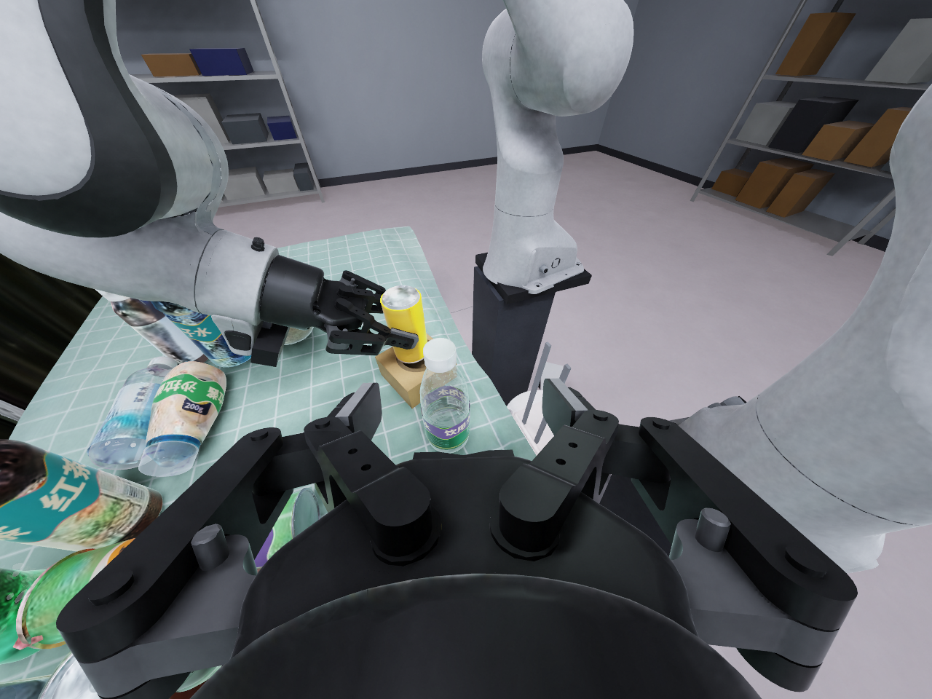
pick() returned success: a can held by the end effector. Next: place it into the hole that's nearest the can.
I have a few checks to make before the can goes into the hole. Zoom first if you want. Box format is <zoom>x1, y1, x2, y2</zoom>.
<zoom>340, 280, 450, 390</zoom>
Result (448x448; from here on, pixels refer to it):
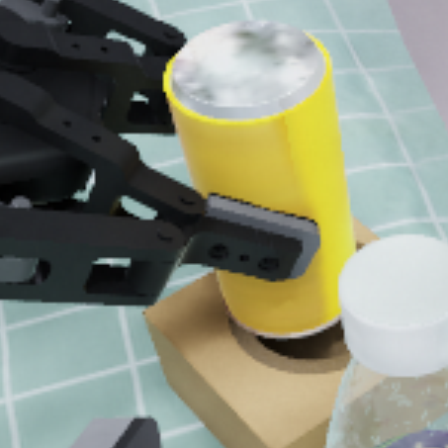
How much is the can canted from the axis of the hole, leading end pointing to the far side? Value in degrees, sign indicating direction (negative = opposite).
0
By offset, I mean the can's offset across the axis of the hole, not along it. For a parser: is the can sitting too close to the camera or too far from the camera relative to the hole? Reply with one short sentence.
It is too far from the camera.
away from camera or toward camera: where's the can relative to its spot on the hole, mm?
away from camera, 7.3 mm
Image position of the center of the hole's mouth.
(319, 302)
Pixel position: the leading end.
(292, 287)
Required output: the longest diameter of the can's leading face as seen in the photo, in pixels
139 px
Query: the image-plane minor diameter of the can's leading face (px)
99 px
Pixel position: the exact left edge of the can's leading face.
(223, 300)
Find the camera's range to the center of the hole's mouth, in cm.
42.8 cm
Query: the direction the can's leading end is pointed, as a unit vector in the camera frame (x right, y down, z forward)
[0.00, 0.68, 0.73]
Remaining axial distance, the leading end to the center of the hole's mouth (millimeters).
2.9 mm
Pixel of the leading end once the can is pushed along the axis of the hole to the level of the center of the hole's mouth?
(293, 292)
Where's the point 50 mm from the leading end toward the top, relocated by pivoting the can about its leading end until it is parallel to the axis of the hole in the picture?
(271, 187)
